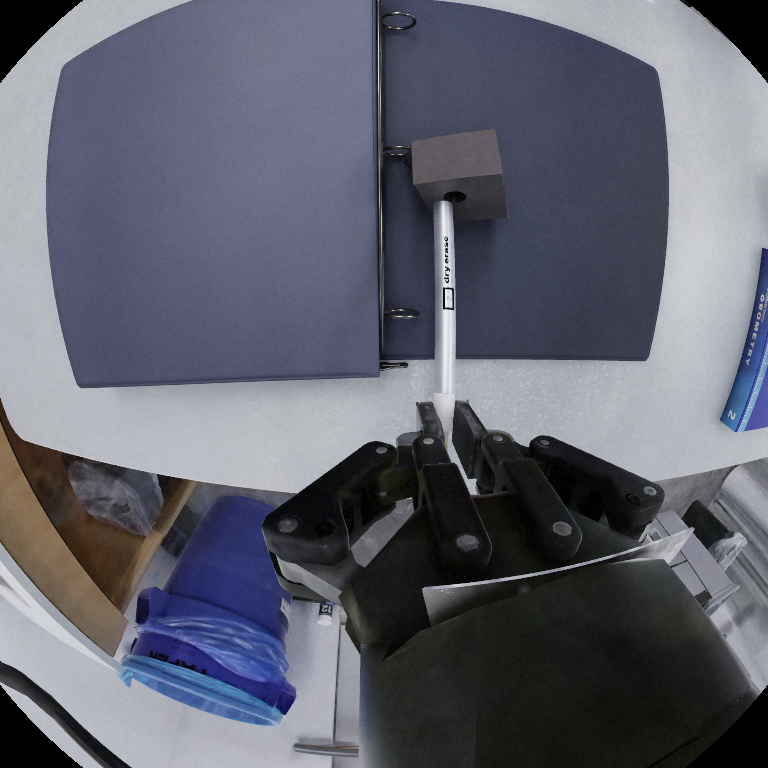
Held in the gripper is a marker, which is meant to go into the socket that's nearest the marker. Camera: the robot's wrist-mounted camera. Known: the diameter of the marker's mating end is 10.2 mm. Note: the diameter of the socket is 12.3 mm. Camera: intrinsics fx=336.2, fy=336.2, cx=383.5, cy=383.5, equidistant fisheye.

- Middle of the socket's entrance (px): (454, 197)
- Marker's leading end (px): (442, 203)
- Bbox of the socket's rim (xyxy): [442, 191, 466, 202]
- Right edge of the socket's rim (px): (466, 196)
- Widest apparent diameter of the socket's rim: 24 px
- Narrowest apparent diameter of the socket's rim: 11 px
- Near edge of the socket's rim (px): (454, 191)
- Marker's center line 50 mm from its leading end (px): (445, 293)
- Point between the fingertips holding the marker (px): (441, 420)

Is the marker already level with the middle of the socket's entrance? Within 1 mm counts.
Yes
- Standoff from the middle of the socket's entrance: 1 mm
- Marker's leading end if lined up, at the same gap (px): (454, 198)
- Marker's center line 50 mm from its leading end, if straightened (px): (446, 292)
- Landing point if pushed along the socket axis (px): (442, 202)

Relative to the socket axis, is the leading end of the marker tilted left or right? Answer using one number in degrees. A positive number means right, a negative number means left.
1

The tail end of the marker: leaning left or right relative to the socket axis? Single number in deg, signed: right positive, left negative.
-1

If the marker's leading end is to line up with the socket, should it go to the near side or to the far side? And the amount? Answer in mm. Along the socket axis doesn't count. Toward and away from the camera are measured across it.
Near side, 6 mm

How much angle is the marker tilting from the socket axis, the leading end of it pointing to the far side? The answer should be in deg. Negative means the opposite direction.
-1
